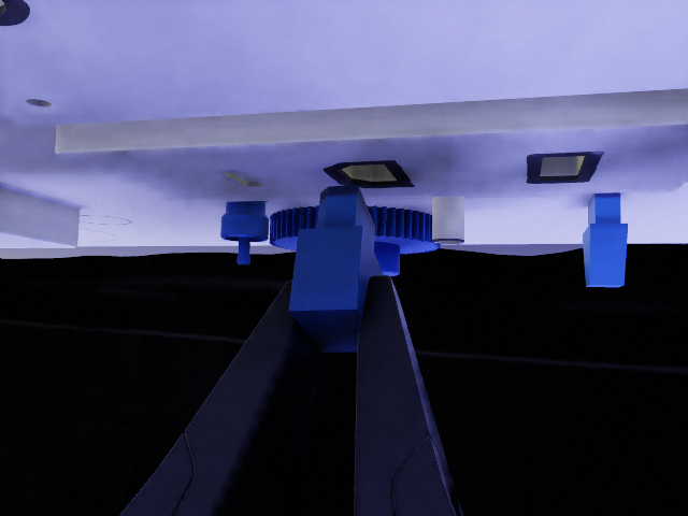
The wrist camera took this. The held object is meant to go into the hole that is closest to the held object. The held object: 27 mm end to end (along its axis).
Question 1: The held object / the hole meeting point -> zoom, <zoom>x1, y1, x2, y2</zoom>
<zoom>220, 80, 470, 330</zoom>
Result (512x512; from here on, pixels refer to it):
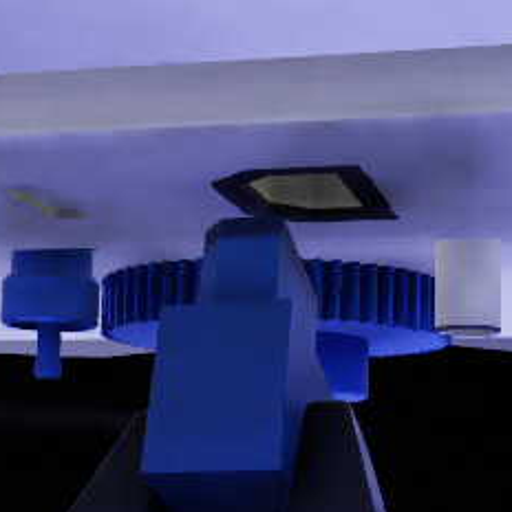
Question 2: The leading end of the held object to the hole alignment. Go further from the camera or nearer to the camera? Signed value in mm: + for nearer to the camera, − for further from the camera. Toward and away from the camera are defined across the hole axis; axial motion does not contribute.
0
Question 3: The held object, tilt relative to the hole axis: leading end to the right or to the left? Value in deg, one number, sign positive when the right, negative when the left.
3
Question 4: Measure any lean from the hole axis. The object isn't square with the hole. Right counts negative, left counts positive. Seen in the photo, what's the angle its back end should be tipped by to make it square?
-3°
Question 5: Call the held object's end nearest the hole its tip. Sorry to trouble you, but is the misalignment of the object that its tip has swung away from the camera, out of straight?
Yes
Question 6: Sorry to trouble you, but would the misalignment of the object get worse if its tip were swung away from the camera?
Yes
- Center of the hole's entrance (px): [304, 197]
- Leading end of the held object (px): [261, 263]
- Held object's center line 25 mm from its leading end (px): [241, 500]
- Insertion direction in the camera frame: [0.03, -0.99, 0.10]
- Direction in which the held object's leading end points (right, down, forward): [0.07, -0.89, 0.46]
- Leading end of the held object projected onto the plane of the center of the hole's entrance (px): [263, 196]
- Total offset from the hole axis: 4 mm
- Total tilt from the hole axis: 22 degrees
